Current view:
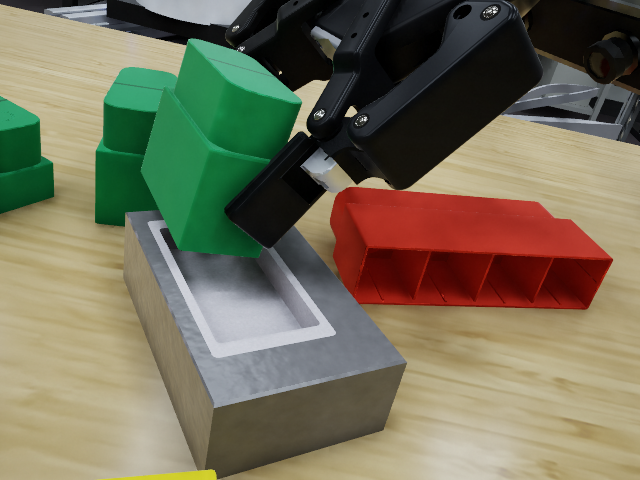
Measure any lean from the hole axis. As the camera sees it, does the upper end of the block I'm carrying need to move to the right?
No
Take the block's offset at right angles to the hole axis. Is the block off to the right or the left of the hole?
It's off to the left.
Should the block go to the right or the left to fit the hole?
It should go to the right.
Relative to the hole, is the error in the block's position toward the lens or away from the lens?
Away from the lens
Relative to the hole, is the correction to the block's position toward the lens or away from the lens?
Toward the lens
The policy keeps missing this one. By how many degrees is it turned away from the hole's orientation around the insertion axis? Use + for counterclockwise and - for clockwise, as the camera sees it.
-2.0°
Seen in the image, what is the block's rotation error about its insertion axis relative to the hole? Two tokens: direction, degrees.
clockwise 2.0
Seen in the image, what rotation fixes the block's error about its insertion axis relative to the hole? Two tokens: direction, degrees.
anticlockwise 2.0
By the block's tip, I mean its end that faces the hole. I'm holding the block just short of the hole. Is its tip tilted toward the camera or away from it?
Toward the camera.
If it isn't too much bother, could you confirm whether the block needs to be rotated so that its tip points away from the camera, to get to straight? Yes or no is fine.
Yes
